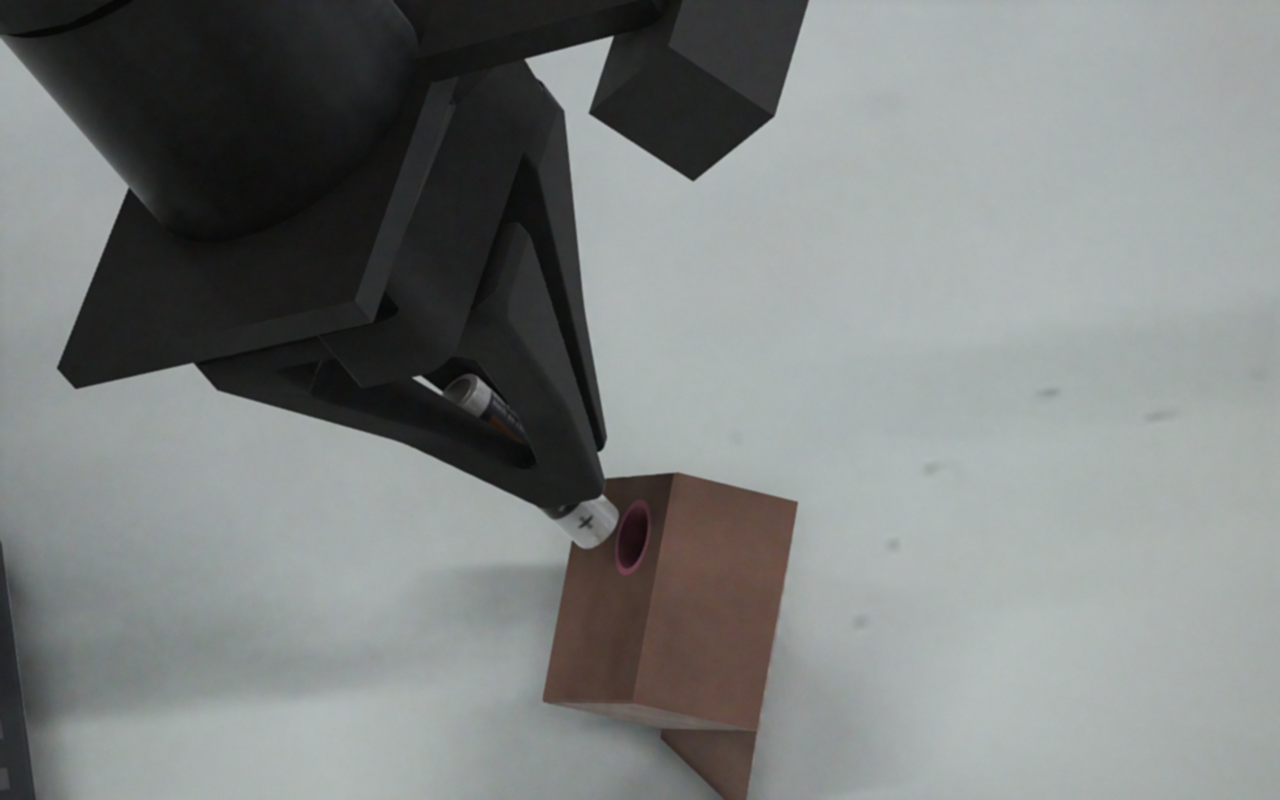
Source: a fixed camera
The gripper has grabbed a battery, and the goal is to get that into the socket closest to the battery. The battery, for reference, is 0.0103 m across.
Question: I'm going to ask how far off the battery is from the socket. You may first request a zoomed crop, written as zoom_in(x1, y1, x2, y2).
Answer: zoom_in(540, 460, 670, 590)
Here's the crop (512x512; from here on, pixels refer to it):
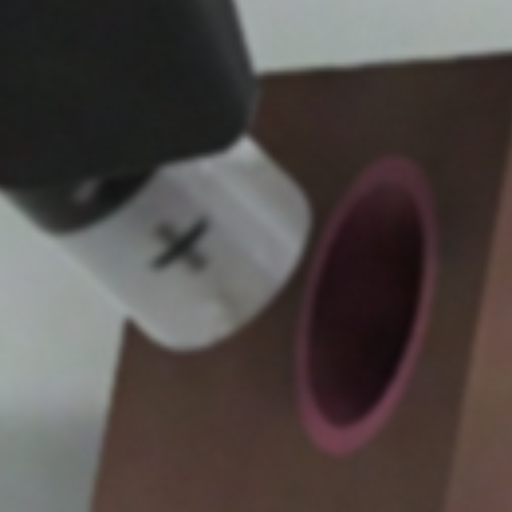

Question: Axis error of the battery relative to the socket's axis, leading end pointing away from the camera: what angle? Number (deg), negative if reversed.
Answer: 10.6

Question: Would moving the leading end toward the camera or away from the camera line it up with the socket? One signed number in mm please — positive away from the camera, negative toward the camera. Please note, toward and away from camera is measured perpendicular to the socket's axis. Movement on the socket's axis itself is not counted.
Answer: 0.2

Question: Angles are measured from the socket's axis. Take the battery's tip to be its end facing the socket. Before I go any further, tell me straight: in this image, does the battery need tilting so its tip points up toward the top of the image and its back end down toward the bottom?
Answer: Yes

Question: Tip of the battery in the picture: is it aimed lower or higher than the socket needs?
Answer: lower

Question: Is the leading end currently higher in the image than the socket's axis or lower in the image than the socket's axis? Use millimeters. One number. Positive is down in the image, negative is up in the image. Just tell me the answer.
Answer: 0.1

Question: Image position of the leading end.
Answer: (242, 277)

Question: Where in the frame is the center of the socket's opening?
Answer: (365, 304)

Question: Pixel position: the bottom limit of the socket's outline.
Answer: (336, 427)

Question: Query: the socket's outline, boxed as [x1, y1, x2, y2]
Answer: [307, 181, 424, 428]

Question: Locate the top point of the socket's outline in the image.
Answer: (394, 181)

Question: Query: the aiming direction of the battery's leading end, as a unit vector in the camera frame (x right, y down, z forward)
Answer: [0.62, 0.60, 0.51]

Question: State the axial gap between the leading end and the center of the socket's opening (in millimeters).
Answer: 6.9 mm

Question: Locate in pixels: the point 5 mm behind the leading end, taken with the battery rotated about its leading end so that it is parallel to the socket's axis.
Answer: (151, 256)

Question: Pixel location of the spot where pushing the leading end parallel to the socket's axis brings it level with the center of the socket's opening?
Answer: (366, 307)
